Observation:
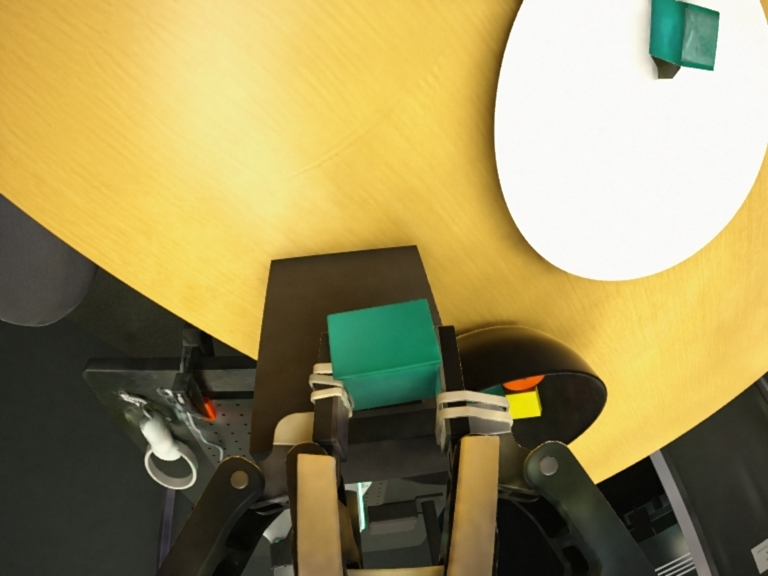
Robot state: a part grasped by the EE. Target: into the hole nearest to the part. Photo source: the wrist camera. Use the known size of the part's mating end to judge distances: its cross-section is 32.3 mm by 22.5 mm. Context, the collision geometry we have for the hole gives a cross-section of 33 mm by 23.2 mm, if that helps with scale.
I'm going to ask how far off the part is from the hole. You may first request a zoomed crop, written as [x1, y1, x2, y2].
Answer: [270, 300, 450, 480]
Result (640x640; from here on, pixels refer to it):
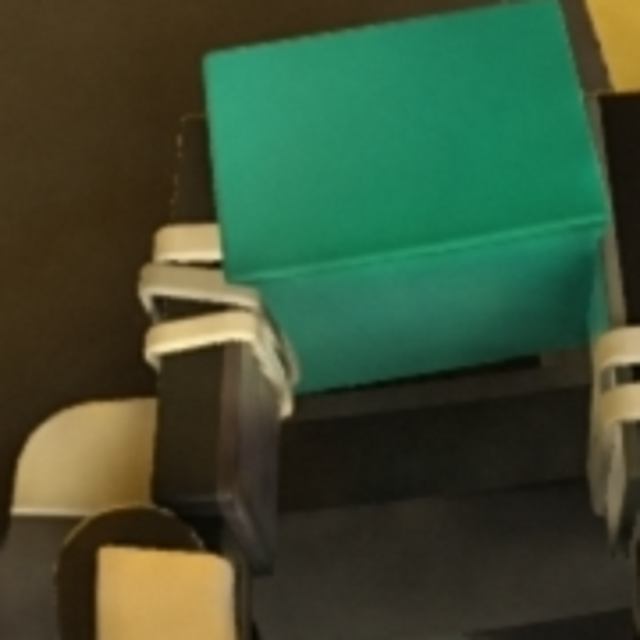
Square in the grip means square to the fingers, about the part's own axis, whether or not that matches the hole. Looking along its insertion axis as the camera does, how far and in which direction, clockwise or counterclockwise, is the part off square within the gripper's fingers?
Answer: It's 6.4° counterclockwise off square in the fingers.
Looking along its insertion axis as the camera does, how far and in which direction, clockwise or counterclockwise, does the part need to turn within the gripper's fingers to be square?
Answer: It needs to turn 6.4° clockwise in the fingers.
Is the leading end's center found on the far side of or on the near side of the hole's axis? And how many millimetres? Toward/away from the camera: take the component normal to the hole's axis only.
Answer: near side, 2 mm
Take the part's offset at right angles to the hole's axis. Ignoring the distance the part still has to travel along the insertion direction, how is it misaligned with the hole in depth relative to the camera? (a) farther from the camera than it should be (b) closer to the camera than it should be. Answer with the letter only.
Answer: b
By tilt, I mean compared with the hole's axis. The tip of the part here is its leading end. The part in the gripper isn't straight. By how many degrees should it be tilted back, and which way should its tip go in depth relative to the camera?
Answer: 14.8°, tip toward the camera
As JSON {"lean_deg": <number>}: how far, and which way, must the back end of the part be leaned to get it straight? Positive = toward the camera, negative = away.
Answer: {"lean_deg": -14.8}
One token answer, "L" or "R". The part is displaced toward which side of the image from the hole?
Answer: R
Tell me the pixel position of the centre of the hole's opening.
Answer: (402, 295)
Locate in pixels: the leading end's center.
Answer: (422, 273)
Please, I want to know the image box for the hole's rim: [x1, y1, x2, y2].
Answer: [248, 197, 569, 401]
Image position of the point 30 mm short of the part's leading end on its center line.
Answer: (399, 153)
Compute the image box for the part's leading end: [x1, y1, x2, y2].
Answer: [262, 154, 592, 397]
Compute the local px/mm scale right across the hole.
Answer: 9.0
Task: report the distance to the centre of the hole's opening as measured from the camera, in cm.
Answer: 15.5 cm
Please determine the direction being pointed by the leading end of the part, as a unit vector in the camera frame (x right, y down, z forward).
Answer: [0.08, 0.55, 0.83]
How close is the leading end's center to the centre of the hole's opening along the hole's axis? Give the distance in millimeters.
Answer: 7 mm
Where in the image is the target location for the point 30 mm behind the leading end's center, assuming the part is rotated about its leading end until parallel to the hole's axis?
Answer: (416, 80)
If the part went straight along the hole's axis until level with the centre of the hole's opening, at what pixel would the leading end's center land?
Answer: (423, 309)
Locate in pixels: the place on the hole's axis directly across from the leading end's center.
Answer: (400, 259)
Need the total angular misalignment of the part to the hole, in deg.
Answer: 15.2°
